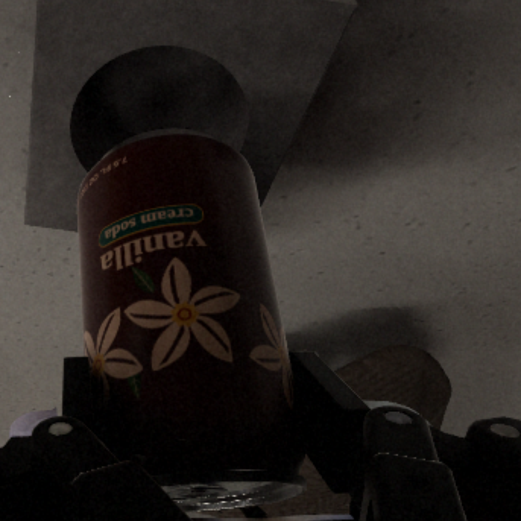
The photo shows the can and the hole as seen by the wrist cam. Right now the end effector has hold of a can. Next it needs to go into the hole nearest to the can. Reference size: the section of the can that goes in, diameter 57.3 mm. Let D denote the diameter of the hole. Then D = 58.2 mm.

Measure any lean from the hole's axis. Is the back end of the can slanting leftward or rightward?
It slants rightward.
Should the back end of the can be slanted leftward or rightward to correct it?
It should be slanted leftward.
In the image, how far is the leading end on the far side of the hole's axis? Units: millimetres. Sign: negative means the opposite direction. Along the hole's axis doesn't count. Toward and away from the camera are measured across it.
10
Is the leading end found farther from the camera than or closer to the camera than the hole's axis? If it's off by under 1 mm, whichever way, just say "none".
farther
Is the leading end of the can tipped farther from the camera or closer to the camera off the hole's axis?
closer
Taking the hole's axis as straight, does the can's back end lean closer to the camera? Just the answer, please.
no
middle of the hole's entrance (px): [157, 131]
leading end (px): [162, 176]
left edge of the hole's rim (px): [70, 137]
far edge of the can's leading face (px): [161, 217]
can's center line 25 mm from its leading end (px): [169, 241]
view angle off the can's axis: 52°
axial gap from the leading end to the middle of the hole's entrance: 11 mm
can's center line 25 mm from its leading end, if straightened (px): [163, 229]
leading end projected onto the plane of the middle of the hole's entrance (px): [161, 155]
